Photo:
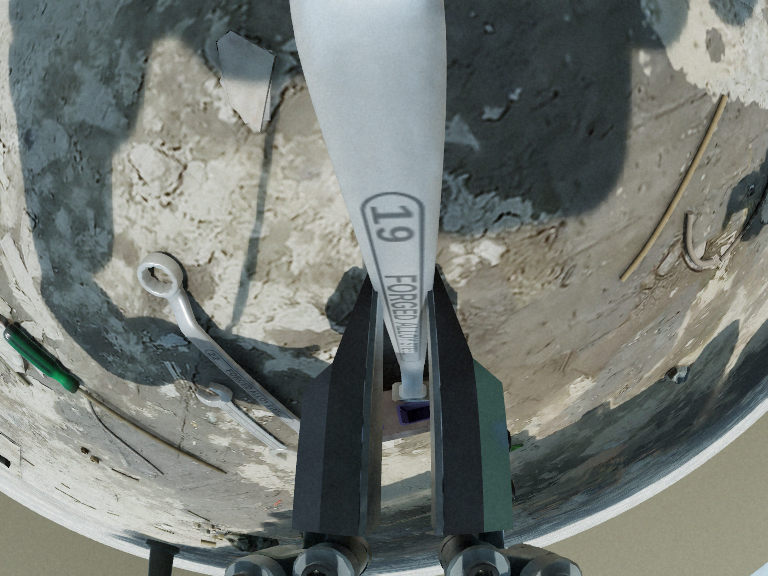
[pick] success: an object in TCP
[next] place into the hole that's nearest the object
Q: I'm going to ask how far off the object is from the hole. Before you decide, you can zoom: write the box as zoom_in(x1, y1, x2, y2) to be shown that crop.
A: zoom_in(350, 320, 470, 440)
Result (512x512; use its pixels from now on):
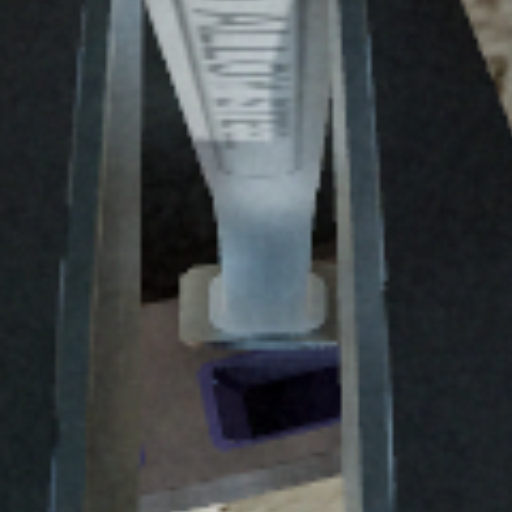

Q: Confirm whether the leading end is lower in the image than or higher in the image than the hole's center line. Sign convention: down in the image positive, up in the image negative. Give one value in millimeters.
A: -8.7

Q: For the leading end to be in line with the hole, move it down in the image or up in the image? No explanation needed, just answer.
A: down

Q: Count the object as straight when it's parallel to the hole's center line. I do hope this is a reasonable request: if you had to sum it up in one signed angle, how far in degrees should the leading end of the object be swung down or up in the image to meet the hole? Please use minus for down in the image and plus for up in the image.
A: -6°

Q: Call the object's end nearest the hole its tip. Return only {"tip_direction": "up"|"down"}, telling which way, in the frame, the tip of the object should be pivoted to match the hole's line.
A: {"tip_direction": "down"}

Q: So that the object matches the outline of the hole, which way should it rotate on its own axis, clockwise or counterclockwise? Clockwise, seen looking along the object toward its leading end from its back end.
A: counterclockwise

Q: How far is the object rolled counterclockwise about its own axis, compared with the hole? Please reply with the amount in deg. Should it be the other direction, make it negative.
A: -13

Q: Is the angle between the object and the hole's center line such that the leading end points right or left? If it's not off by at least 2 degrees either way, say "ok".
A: left

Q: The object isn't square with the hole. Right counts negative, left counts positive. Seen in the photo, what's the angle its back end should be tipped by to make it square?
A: 9°

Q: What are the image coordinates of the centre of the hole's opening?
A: (297, 386)

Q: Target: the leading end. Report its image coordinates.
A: (269, 314)

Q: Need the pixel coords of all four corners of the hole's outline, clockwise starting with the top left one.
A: (208, 367), (369, 325), (389, 403), (225, 445)

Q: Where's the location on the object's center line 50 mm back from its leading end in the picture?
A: (265, 281)

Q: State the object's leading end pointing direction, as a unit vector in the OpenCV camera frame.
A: [0.09, 0.38, 0.92]

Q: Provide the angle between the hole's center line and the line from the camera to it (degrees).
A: 11 degrees

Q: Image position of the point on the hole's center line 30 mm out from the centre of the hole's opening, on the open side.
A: (268, 361)

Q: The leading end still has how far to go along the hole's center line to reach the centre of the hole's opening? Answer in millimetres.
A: Can't tell exactly when looking along the axis: probably 7 to 32 mm. A side view would help.

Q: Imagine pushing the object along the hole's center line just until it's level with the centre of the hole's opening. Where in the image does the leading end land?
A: (290, 335)

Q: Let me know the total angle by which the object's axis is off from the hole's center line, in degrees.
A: 10 degrees
